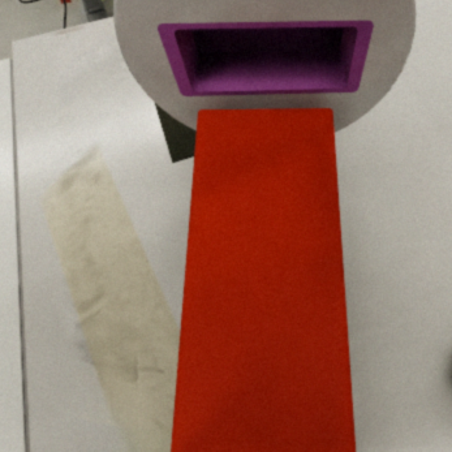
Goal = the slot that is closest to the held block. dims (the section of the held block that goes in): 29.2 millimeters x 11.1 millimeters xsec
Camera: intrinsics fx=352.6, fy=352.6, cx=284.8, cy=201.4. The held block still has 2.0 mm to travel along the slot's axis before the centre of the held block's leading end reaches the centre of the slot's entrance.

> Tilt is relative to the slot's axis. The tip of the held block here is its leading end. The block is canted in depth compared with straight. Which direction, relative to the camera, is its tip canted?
Toward the camera

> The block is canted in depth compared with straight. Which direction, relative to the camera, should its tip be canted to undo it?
Away from the camera

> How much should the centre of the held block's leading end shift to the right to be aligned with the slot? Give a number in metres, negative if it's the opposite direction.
0.0005

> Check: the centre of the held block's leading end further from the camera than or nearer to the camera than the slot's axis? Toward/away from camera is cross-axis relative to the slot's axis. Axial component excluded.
further

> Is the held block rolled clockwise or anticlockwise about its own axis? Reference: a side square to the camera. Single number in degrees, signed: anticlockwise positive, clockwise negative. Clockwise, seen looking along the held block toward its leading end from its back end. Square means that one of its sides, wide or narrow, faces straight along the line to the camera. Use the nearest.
3
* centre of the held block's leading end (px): (266, 120)
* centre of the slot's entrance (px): (268, 61)
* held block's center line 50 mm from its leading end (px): (265, 359)
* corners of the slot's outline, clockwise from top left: (173, 29), (359, 25), (346, 88), (192, 92)
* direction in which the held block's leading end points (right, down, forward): [-0.01, -0.94, 0.33]
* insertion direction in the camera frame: [-0.03, -0.88, 0.47]
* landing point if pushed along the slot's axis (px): (266, 114)
